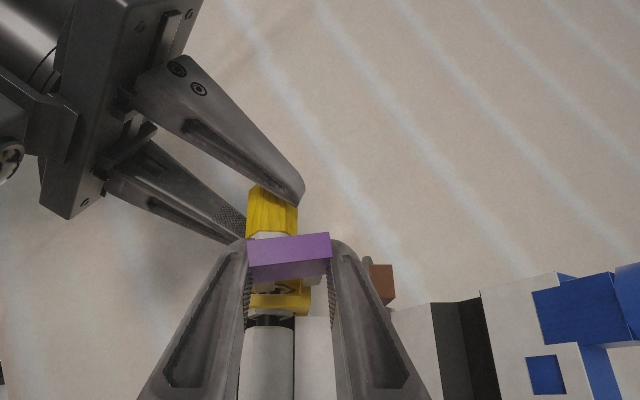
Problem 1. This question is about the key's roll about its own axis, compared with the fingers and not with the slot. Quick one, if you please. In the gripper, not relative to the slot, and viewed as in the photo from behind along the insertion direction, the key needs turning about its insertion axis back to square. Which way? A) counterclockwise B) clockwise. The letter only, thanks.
B
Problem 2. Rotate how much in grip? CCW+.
-8.7°
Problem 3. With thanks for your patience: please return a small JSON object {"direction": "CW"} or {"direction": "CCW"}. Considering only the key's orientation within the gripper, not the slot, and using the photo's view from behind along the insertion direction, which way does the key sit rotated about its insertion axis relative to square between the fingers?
{"direction": "CCW"}
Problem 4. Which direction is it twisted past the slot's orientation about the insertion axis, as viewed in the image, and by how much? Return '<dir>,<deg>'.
counterclockwise,7.9
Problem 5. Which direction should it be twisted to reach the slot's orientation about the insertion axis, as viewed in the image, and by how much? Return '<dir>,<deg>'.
clockwise,7.9
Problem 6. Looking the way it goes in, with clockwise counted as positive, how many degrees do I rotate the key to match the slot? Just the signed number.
+7.9
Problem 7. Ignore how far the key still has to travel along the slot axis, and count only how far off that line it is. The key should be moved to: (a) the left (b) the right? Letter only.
a
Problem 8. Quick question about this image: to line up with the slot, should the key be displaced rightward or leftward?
It should be displaced leftward.
